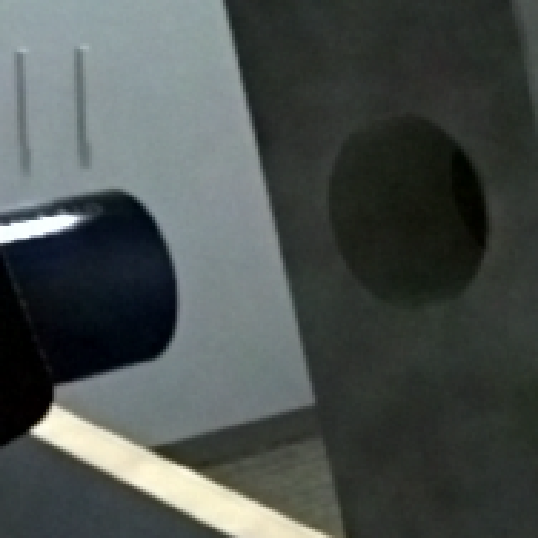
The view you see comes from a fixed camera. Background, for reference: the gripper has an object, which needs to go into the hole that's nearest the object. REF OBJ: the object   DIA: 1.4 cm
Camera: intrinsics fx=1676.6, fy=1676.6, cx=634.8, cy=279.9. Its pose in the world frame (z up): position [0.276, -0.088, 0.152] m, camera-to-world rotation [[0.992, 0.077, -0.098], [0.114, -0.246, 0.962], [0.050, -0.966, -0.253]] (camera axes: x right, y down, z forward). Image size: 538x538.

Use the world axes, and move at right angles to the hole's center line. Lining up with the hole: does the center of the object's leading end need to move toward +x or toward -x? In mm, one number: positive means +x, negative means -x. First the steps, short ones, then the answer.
Move toward the bottom of the picture ≈ 0.7 mm, along [0.31, -0.14, -0.94]
Move away from the viewer ≈ -6.3 mm, along [-0.86, 0.38, -0.34]
x: 0.7 × 0.31 + -6.3 × -0.86 = 5.6 mm
=> +5.6

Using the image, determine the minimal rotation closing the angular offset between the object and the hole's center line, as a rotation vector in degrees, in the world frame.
[-3, 2, 14]

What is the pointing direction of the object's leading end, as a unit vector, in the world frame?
[0.61, 0.79, 0.07]

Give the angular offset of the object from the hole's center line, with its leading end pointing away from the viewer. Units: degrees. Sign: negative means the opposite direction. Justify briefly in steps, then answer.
If it were straight, the object would be seen about 48° from end-on
It's seen about 63° from end-on
Its tail end leans 63 - 48 = 15° away from the viewer, so its leading end points toward the viewer
=> -15

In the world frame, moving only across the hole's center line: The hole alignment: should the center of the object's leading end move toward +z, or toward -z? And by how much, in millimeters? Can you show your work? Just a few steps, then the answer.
Move toward the bottom of the picture ≈ 0.7 mm, along [0.31, -0.14, -0.94]
Move away from the viewer ≈ -6.3 mm, along [-0.86, 0.38, -0.34]
z: 0.7 × -0.94 + -6.3 × -0.34 = 1.5 mm
=> +z, 1.5 mm

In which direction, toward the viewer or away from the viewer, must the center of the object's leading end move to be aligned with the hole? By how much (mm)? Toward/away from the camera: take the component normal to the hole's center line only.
toward, 6.3 mm

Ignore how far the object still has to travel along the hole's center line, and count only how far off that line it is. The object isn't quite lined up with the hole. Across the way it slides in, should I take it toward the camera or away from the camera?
toward

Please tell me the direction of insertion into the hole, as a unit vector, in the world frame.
[0.40, 0.91, 0.00]
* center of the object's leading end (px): [138, 273]
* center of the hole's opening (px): [405, 213]
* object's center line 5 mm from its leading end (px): [80, 286]
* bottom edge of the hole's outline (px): [431, 310]
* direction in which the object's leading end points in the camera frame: [0.70, -0.21, 0.68]
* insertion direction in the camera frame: [0.50, -0.19, 0.84]
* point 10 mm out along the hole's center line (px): [333, 231]
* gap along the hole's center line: 26.5 mm
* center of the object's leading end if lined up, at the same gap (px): [195, 267]
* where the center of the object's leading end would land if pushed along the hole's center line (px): [352, 218]
